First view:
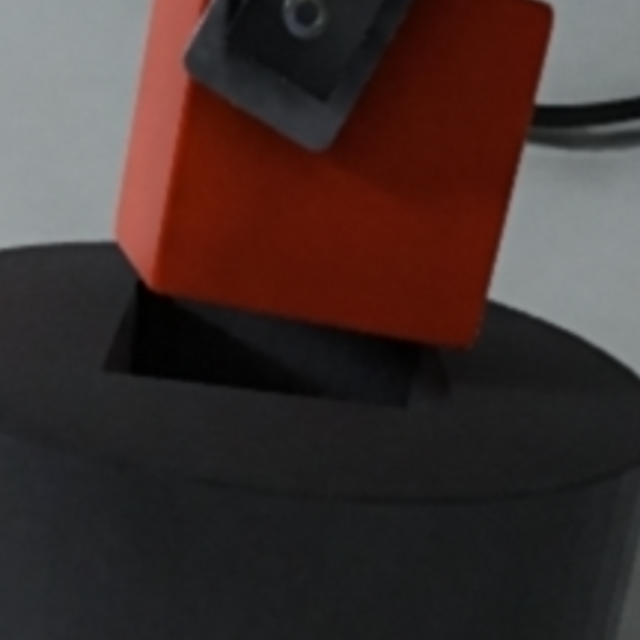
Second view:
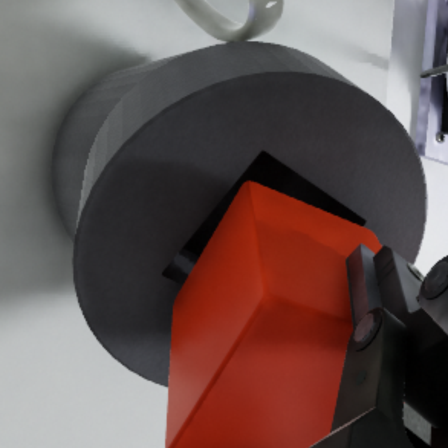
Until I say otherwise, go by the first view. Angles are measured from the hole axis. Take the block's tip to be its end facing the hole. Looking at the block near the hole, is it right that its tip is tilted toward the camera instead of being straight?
Yes
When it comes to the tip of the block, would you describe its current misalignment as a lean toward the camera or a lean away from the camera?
Toward
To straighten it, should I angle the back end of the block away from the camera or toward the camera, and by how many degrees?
Toward the camera, 7 degrees
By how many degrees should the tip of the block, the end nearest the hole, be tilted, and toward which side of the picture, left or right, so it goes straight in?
5° to the right
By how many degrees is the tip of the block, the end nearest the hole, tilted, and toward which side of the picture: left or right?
5° to the left
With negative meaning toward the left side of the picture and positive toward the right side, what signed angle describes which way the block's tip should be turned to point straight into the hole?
+5°
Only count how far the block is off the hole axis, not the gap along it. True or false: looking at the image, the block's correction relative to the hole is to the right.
True
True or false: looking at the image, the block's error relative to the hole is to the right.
False
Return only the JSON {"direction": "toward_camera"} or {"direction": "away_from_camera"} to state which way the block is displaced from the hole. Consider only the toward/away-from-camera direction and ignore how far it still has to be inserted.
{"direction": "away_from_camera"}
